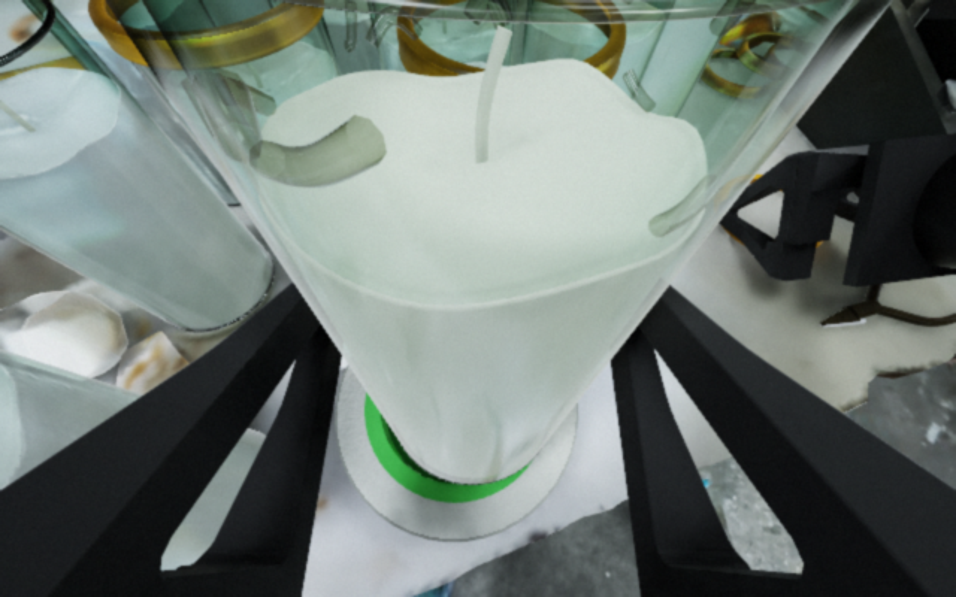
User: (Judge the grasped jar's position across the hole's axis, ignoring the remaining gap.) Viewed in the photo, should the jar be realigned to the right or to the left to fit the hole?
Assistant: Left

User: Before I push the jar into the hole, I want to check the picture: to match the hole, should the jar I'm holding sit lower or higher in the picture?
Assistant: higher

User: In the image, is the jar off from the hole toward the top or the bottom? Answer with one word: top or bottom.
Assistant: bottom

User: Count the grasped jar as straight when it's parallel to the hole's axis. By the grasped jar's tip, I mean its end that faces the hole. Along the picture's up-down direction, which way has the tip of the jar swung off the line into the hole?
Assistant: Downward

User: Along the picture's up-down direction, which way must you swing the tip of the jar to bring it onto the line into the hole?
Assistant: Upward
